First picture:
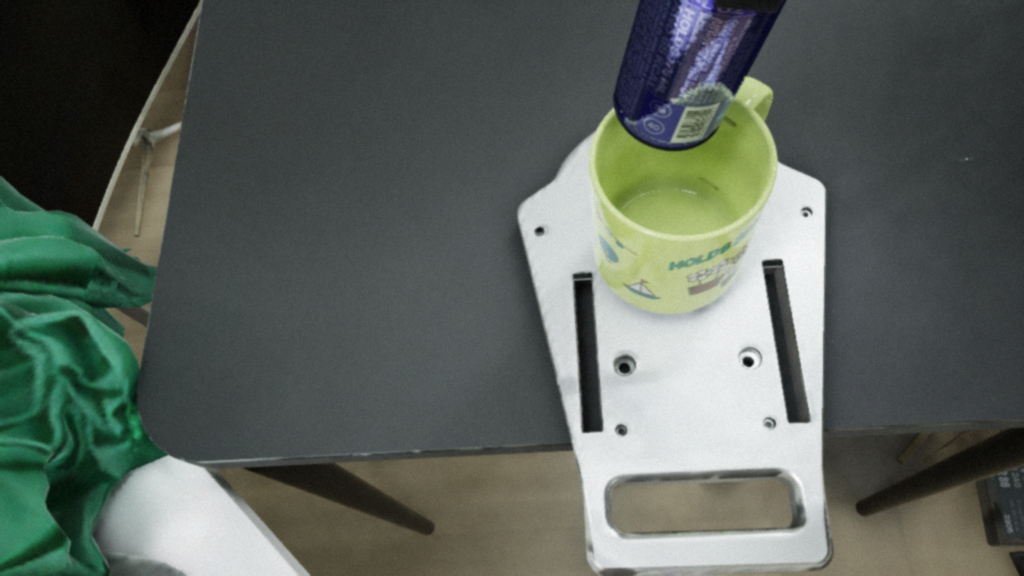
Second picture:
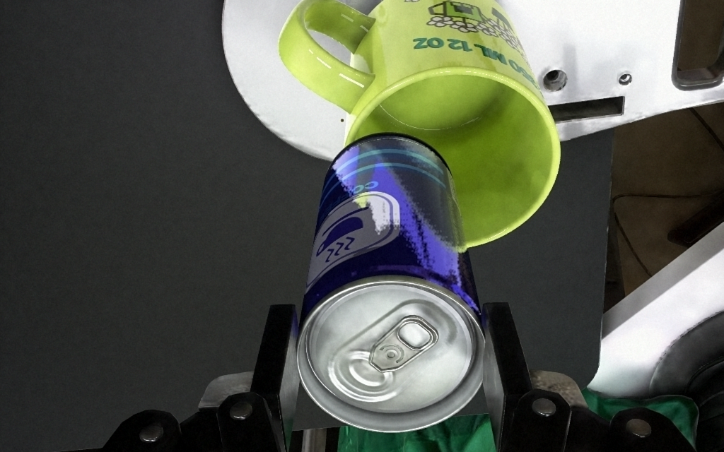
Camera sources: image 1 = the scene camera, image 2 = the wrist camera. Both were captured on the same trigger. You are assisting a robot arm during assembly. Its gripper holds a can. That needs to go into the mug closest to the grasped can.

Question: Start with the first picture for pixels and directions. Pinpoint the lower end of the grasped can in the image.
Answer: [667, 104]

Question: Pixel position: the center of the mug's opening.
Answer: [682, 157]

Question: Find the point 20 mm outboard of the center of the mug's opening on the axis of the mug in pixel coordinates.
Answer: [686, 132]

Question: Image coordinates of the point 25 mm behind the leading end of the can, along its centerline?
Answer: [681, 70]

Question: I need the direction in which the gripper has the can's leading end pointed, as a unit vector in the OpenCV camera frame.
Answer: [-0.05, 0.38, 0.92]

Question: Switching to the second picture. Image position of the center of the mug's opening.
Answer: [450, 167]

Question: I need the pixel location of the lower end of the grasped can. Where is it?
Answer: [388, 193]

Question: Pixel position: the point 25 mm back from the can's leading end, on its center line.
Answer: [389, 222]

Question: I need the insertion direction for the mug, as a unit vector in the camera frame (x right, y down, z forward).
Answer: [0.01, -0.62, 0.79]

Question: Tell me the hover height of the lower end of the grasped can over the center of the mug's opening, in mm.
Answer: 6

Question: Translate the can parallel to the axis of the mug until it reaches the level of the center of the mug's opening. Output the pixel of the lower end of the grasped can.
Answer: [388, 184]

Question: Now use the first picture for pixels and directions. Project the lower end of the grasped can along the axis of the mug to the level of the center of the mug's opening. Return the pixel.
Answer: [666, 112]

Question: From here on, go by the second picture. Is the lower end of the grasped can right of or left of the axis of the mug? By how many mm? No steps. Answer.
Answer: 25 mm left

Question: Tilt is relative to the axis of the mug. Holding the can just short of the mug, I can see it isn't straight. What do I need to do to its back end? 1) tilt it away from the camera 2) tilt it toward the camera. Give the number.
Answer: 1

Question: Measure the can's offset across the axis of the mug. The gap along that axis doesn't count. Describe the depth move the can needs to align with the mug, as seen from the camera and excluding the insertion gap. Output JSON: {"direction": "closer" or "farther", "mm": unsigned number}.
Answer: {"direction": "closer", "mm": 5}

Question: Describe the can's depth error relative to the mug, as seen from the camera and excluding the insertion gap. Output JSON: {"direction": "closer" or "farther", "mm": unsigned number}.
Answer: {"direction": "farther", "mm": 5}

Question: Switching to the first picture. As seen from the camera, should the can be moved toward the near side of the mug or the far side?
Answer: near

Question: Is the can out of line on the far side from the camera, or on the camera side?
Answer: On the far side from the camera, 24 mm.
